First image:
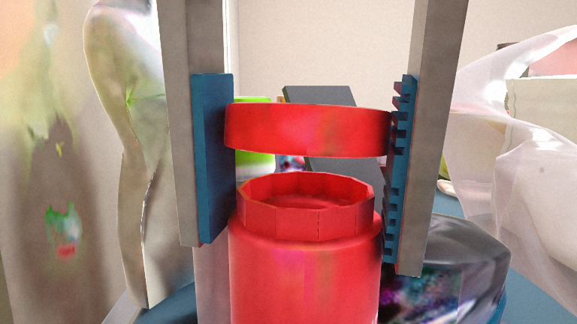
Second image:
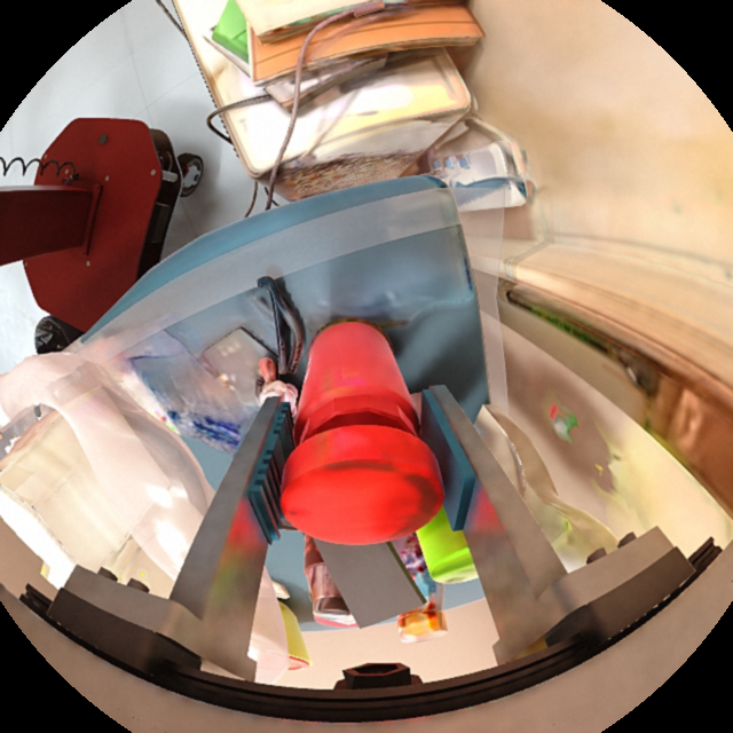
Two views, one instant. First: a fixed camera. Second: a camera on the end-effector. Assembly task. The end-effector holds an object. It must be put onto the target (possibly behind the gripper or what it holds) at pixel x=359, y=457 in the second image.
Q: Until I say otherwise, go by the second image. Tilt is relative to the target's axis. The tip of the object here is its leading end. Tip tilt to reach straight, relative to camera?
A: 6.3° away from the camera.
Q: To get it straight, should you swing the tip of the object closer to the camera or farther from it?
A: farther
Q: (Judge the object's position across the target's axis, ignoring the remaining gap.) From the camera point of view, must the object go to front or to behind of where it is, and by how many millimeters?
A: To behind, 1.7 mm
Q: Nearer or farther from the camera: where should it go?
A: farther
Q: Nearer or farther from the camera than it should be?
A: nearer
